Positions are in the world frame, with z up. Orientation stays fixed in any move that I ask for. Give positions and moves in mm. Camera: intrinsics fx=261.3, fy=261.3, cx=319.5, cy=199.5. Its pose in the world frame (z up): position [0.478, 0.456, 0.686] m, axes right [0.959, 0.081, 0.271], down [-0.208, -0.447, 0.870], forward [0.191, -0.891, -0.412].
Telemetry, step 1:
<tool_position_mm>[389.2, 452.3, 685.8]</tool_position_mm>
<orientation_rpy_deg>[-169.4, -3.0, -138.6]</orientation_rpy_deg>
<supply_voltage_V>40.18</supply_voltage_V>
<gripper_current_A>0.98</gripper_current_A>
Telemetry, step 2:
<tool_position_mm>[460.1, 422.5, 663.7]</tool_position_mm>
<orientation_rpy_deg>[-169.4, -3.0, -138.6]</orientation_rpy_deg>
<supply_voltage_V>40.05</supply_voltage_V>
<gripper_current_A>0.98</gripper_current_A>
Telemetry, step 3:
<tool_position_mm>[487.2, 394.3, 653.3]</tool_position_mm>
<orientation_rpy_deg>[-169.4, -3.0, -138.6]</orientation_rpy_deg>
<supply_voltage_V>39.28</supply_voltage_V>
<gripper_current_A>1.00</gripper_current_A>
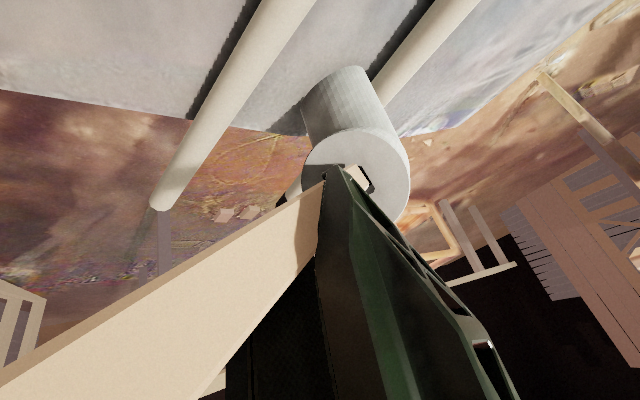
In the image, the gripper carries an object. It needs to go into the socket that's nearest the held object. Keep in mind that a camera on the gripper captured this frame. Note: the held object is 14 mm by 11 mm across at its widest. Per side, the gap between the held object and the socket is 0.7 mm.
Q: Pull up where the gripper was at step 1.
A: [389.2, 452.3, 685.8]

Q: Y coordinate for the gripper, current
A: 394.3
